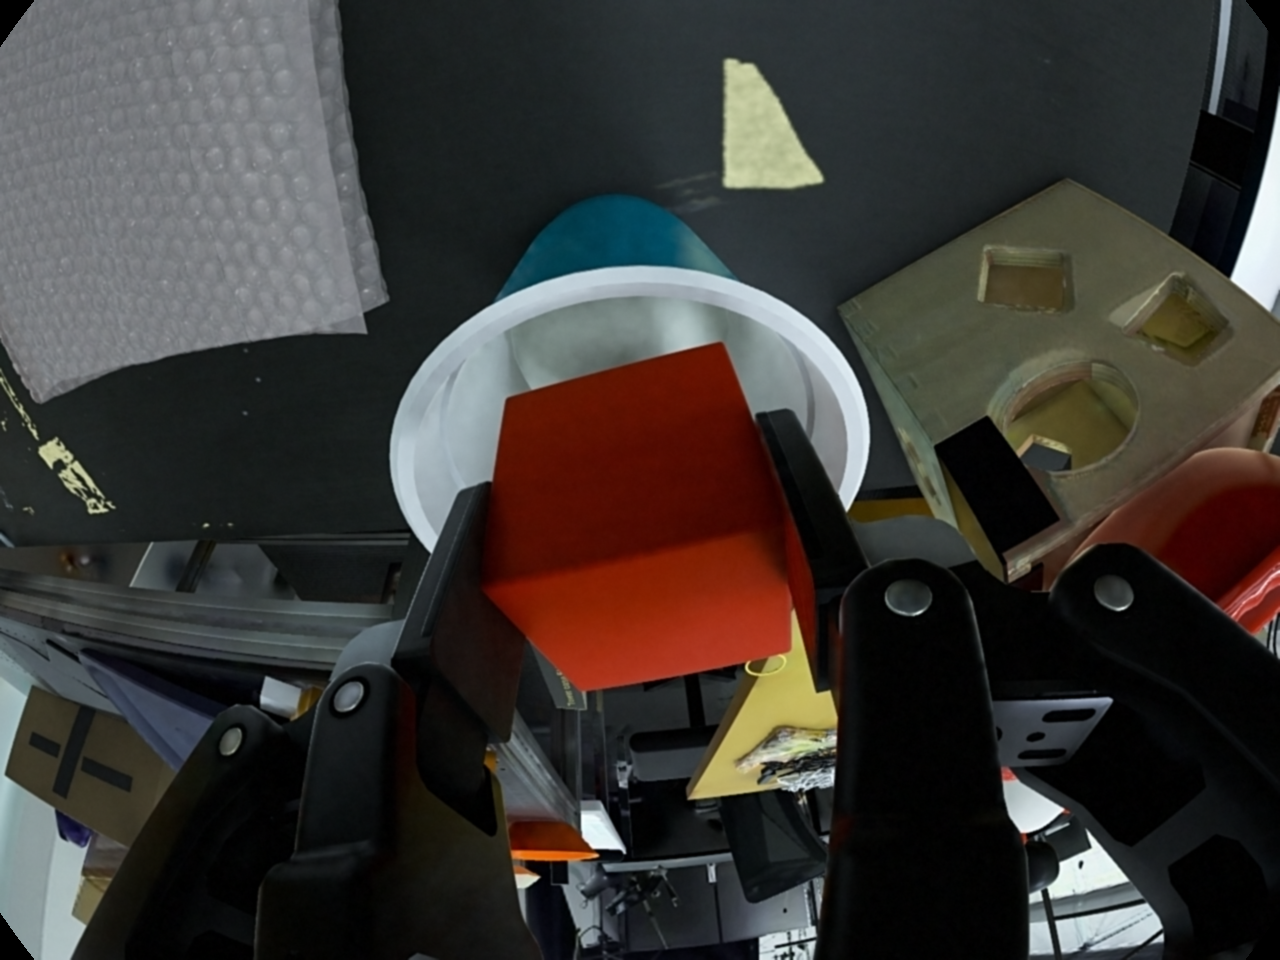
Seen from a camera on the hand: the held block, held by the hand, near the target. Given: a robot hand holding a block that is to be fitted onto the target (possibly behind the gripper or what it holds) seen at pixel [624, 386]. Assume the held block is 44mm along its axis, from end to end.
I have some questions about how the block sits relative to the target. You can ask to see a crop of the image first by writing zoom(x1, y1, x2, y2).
zoom(400, 270, 860, 730)
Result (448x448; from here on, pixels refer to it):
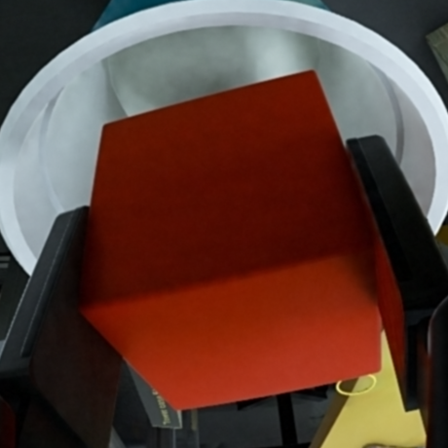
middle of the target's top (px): x=219, y=113
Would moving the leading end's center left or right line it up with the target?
left
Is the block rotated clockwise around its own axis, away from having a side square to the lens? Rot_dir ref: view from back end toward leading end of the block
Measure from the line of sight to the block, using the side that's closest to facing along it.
no
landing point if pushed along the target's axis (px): x=224, y=99
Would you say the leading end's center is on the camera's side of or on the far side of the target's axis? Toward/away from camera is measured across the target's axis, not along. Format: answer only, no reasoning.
camera's side
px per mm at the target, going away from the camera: 3.0
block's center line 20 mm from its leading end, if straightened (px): x=239, y=240
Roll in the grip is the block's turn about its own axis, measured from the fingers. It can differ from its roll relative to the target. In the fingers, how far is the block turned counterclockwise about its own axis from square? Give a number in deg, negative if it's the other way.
-0.6
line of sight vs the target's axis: 35.0 degrees
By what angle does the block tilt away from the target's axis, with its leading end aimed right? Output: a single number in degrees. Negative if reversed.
-0.5
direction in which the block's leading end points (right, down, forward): [-0.08, -0.72, 0.69]
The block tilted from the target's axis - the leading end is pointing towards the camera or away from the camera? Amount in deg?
1.5 degrees towards
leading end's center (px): x=232, y=172
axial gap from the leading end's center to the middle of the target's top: 29.0 mm
